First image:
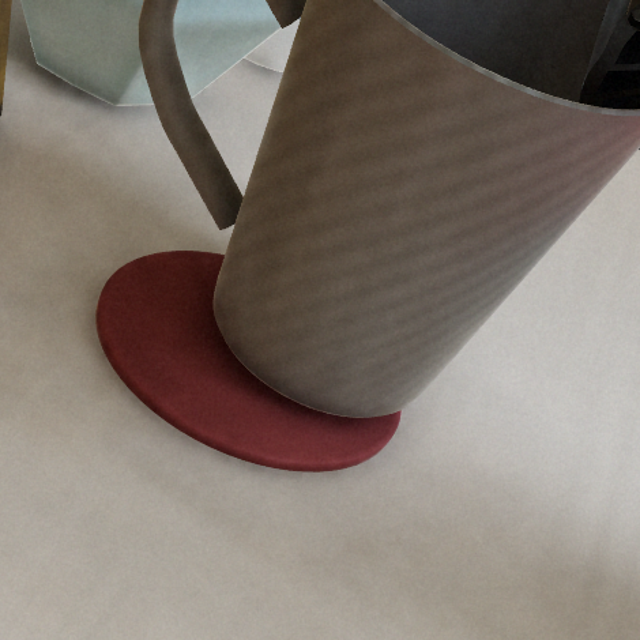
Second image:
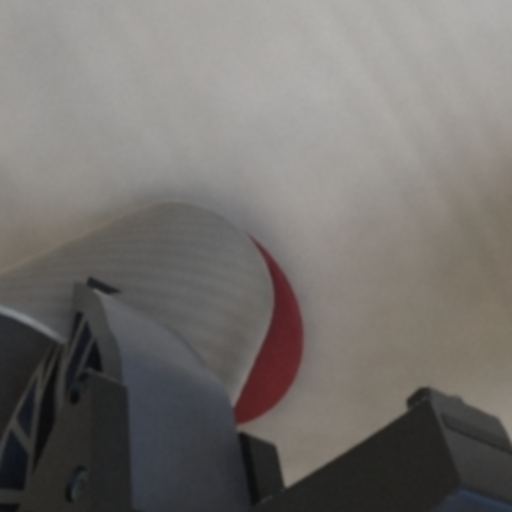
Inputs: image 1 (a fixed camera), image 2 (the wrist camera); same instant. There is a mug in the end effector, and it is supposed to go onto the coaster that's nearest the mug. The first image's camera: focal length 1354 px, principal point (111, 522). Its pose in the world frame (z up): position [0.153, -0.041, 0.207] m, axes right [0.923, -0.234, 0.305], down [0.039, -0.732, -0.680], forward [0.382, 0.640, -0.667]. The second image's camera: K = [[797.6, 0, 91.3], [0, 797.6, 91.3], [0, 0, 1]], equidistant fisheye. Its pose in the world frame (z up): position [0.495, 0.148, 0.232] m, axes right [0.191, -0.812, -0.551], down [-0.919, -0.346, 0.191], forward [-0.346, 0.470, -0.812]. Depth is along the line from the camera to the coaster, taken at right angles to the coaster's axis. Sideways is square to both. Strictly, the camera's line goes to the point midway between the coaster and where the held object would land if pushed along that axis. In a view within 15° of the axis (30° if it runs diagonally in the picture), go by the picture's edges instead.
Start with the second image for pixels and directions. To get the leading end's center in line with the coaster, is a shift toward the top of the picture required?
no
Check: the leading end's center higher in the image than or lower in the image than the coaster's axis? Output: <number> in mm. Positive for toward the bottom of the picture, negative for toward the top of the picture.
-10
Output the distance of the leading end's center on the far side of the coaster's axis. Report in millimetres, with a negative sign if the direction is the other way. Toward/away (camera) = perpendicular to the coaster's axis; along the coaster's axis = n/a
-16
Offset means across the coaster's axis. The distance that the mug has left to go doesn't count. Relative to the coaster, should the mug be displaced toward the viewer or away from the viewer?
Away from the viewer
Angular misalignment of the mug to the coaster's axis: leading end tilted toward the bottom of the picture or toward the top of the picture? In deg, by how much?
up, 3°
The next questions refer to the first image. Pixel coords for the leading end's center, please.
(317, 339)
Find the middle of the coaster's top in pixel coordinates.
(253, 349)
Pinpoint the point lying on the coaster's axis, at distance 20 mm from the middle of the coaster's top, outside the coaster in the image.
(282, 290)
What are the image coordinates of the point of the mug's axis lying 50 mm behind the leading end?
(398, 193)
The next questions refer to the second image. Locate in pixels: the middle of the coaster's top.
(184, 324)
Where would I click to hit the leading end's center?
(188, 283)
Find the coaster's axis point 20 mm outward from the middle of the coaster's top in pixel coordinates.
(157, 349)
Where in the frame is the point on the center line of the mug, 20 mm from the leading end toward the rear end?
(163, 309)
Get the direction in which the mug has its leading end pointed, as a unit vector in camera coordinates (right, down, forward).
[0.51, -0.23, 0.83]
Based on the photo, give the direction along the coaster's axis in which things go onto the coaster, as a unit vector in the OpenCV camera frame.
[0.55, -0.19, 0.81]
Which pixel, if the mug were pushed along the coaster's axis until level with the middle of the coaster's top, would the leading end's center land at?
(193, 279)
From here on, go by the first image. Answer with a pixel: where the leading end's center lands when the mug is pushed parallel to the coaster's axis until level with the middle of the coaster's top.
(312, 350)
